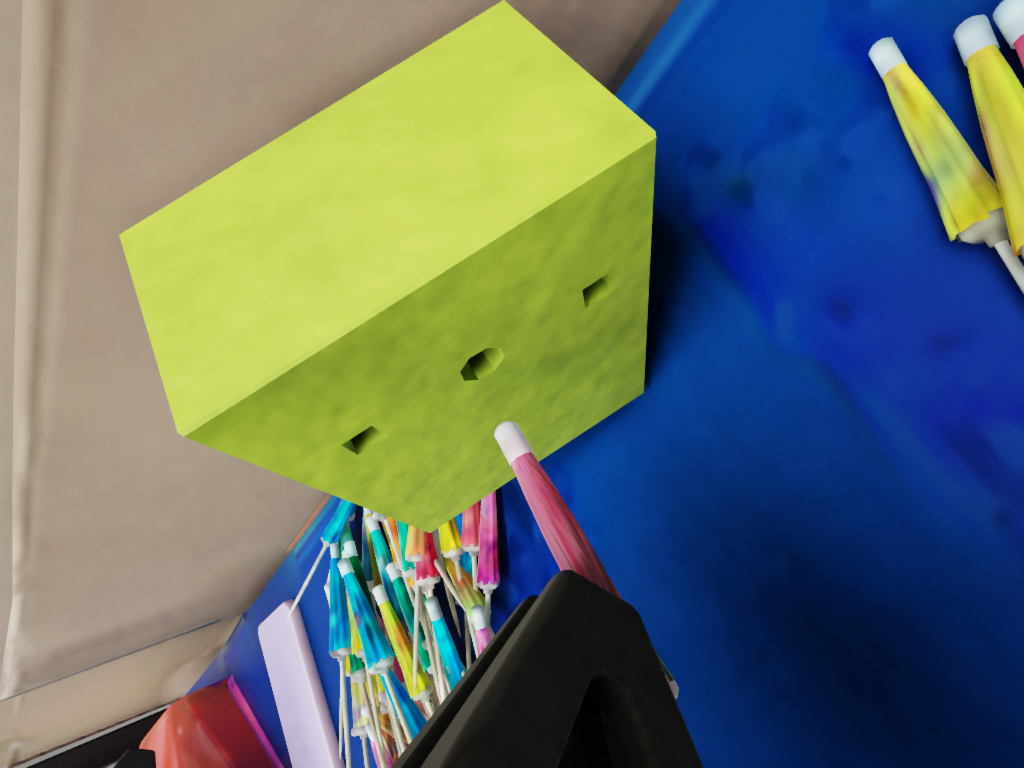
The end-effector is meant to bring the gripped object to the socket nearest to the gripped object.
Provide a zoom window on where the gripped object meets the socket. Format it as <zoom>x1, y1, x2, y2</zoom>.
<zoom>380, 250, 640, 510</zoom>
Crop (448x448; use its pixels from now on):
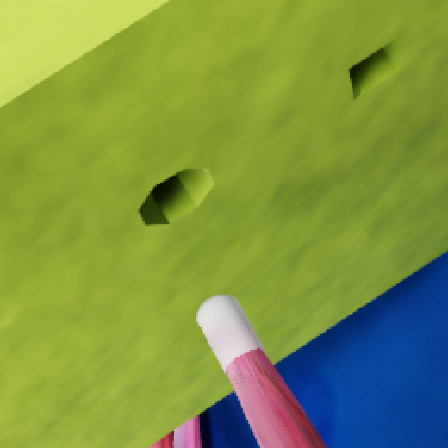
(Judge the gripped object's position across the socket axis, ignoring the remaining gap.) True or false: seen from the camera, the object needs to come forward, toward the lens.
True
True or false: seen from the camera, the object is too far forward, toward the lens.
False
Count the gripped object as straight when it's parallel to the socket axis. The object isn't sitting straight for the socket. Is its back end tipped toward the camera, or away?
Toward
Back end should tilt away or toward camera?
away
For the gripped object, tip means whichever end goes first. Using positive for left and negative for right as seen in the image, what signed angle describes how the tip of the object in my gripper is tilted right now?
-4°
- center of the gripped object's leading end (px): (212, 302)
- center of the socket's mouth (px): (176, 197)
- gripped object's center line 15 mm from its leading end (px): (273, 413)
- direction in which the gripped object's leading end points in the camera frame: [-0.44, -0.76, 0.48]
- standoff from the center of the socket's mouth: 10.2 mm
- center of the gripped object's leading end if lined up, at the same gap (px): (222, 266)
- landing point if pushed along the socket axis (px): (170, 235)
